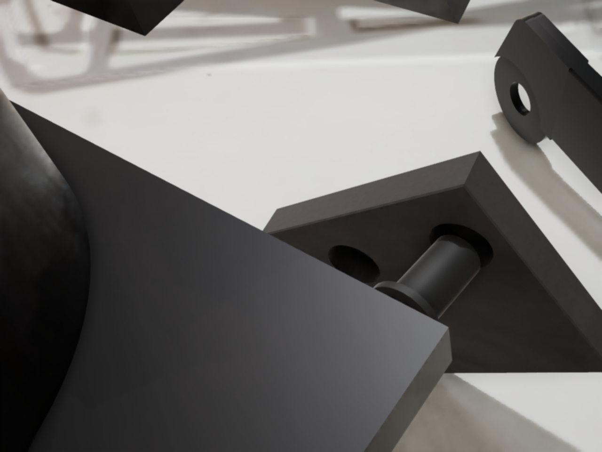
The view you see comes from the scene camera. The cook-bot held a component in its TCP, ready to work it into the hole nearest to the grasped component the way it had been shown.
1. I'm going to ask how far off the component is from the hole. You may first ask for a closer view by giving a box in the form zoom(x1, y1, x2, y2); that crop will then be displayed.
zoom(390, 200, 550, 360)
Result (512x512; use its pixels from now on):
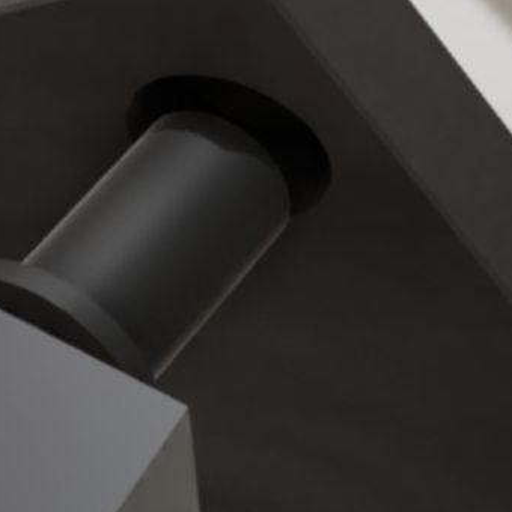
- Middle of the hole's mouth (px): (227, 148)
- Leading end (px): (215, 179)
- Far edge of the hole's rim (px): (202, 202)
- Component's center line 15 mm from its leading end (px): (126, 279)
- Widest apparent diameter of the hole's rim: 218 px
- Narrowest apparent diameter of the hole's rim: 124 px
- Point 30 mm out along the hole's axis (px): (104, 414)
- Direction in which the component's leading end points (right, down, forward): [0.63, -0.54, 0.56]
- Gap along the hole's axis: 0.42 cm
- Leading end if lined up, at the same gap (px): (210, 183)
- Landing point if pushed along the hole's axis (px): (232, 143)
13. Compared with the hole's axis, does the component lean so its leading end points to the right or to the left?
Right
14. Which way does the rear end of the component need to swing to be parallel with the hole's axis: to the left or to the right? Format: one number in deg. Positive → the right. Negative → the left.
13
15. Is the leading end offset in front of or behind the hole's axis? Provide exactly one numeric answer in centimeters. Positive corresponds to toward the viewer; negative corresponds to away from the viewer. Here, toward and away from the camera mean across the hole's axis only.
0.09
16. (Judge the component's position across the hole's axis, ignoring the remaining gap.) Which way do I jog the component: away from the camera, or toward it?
away
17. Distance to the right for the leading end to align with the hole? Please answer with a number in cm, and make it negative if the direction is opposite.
-0.03
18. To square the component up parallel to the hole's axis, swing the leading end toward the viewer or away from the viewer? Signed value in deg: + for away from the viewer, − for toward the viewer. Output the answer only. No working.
-7
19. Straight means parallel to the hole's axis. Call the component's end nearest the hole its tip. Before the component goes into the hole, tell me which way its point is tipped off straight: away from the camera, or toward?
Away
